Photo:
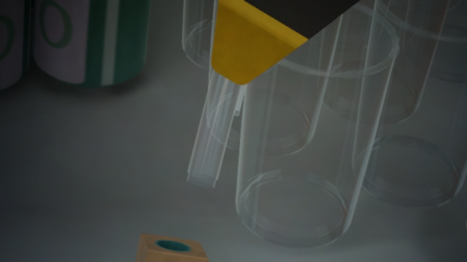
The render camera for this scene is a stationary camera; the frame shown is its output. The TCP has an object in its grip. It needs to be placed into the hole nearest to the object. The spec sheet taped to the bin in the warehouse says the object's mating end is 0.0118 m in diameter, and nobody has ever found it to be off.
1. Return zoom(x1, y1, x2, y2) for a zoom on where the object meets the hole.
zoom(70, 32, 300, 262)
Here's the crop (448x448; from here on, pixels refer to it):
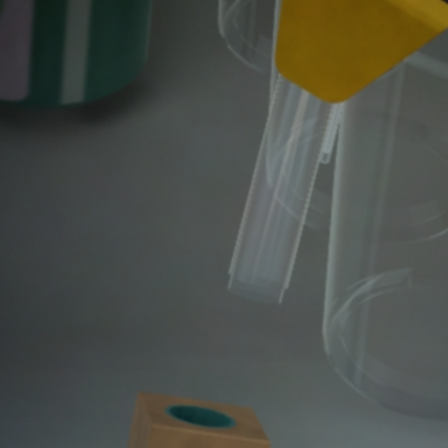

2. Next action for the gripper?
Tilt the object's back end 3° to the left and 3° toward the viewer, pivoting on its leading end. Shift the object 5.6 mm to the left and 2.5 mm away from the viewer. Then guide it straight in.
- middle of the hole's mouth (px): (200, 416)
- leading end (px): (254, 295)
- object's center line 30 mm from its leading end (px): (291, 147)
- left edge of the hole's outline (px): (168, 410)
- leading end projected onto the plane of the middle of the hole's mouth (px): (227, 425)
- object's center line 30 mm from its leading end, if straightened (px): (284, 147)
